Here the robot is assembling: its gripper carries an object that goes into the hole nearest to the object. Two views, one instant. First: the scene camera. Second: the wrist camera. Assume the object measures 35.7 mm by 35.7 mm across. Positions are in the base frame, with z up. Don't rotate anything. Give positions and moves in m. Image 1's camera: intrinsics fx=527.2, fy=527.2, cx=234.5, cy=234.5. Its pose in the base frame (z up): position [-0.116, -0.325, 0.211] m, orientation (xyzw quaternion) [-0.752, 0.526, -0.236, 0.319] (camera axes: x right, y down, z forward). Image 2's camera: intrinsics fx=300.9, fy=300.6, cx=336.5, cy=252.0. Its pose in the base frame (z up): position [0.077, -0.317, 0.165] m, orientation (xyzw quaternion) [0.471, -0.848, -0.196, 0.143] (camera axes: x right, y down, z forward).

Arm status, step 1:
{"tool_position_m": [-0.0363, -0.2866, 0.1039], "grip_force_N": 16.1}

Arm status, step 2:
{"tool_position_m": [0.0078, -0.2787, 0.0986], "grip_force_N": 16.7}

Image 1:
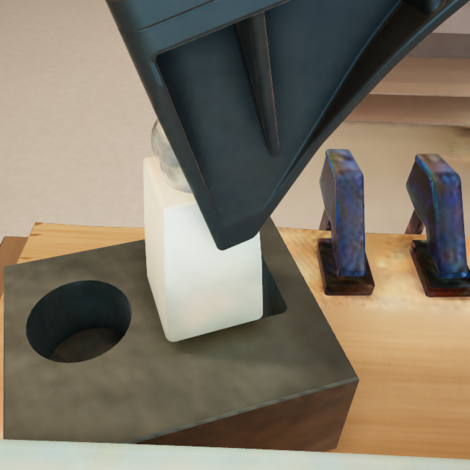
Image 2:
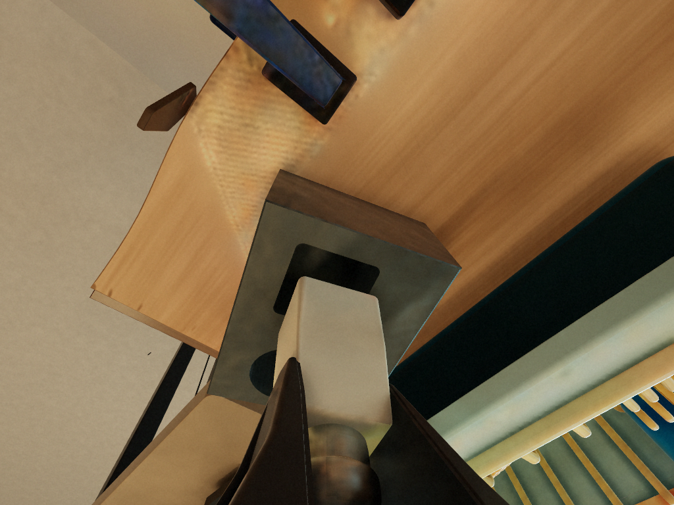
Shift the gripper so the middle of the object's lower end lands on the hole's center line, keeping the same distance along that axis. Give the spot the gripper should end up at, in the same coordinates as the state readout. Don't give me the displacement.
[0.0180, -0.2843, 0.0986]

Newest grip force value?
16.7 N

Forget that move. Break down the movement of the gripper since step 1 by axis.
[0.0441, 0.0079, -0.0053]

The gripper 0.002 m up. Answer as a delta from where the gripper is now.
[0.0000, 0.0000, 0.0020]
